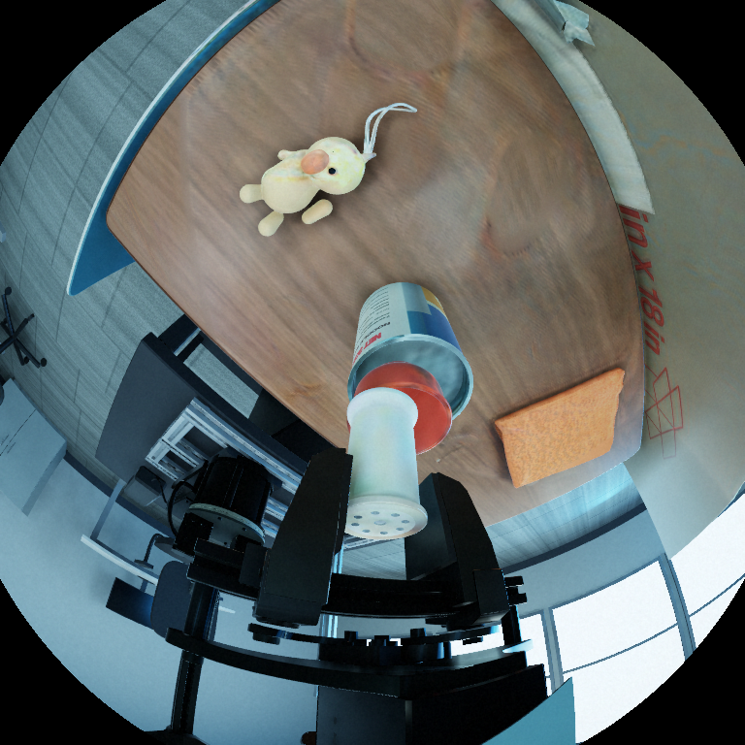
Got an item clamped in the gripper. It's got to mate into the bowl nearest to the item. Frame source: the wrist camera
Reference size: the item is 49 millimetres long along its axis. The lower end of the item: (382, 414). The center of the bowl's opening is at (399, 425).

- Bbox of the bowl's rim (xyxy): [352, 388, 447, 455]
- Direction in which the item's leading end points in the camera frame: [0.04, -0.60, 0.80]
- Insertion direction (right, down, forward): [0.03, -0.58, 0.81]
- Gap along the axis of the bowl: 2 mm
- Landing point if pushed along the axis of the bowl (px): (382, 411)
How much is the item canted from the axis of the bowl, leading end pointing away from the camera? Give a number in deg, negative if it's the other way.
-1
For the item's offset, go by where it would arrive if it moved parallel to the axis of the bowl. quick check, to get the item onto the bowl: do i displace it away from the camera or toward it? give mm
away from the camera, 9 mm
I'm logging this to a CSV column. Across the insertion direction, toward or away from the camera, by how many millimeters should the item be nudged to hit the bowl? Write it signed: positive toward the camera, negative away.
-9
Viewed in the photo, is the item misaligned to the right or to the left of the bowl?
Left
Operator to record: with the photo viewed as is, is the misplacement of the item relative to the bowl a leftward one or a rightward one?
Leftward
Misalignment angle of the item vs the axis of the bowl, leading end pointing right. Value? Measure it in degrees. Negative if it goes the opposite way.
1
